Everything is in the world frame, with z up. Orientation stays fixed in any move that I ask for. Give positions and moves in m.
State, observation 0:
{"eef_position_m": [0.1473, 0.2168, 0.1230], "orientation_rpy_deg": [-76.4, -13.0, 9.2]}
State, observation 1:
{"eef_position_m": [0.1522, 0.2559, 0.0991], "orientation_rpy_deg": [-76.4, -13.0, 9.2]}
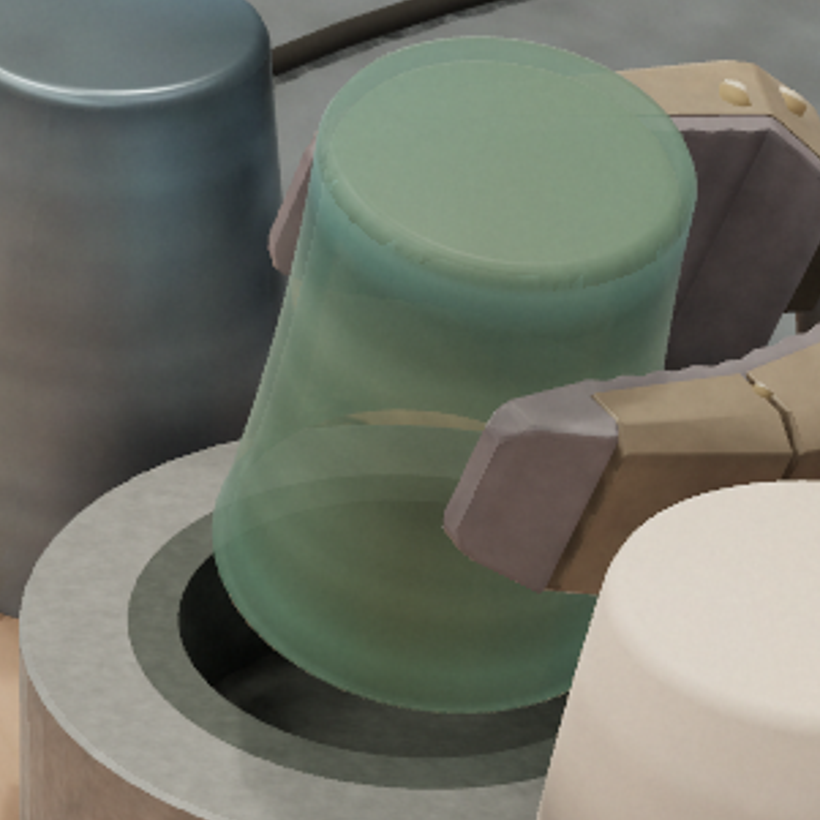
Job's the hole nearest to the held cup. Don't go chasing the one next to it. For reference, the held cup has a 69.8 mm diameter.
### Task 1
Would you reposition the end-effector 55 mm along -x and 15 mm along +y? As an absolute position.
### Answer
[0.0972, 0.2709, 0.0991]

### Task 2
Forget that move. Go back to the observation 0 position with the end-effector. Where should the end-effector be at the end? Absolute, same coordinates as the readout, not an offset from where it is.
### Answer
[0.1473, 0.2168, 0.1230]

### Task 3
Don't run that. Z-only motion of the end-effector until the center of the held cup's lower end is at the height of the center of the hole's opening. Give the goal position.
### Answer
[0.1522, 0.2559, 0.0896]
